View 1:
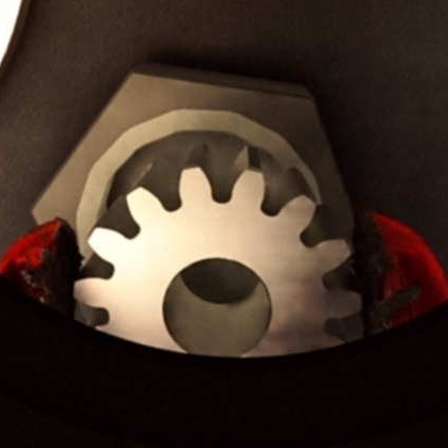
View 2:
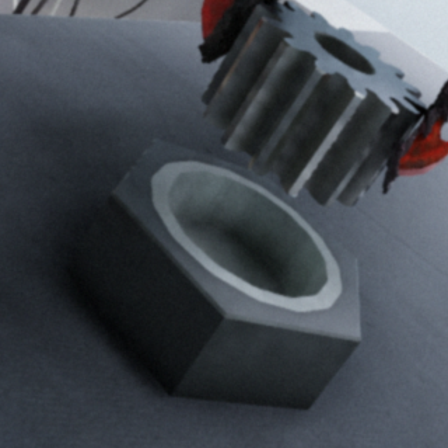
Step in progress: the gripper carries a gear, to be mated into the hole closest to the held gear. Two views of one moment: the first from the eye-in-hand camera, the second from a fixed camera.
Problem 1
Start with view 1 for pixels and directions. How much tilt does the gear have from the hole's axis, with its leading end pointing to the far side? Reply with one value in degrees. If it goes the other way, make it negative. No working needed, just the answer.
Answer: 4
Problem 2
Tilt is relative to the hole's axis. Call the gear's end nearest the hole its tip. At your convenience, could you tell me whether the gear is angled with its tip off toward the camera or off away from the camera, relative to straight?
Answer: Away
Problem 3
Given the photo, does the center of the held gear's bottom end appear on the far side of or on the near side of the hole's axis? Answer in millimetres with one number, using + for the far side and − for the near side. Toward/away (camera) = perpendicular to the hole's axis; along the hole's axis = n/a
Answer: -2.0
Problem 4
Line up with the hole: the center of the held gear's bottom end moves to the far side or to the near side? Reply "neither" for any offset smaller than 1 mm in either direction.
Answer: far side
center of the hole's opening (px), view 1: (201, 234)
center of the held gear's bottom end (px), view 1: (221, 262)
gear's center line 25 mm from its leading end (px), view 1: (217, 309)
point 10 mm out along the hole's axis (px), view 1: (200, 250)
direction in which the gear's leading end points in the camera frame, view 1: [0.01, -0.27, 0.96]
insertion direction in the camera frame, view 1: [-0.01, -0.33, 0.94]
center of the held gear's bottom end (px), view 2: (283, 143)
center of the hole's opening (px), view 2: (249, 229)
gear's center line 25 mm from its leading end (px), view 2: (343, 53)
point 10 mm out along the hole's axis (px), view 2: (271, 196)
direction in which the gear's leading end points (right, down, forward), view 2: [-0.51, 0.79, 0.34]
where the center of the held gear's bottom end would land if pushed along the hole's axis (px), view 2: (233, 220)
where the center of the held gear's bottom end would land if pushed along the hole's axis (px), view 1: (221, 226)
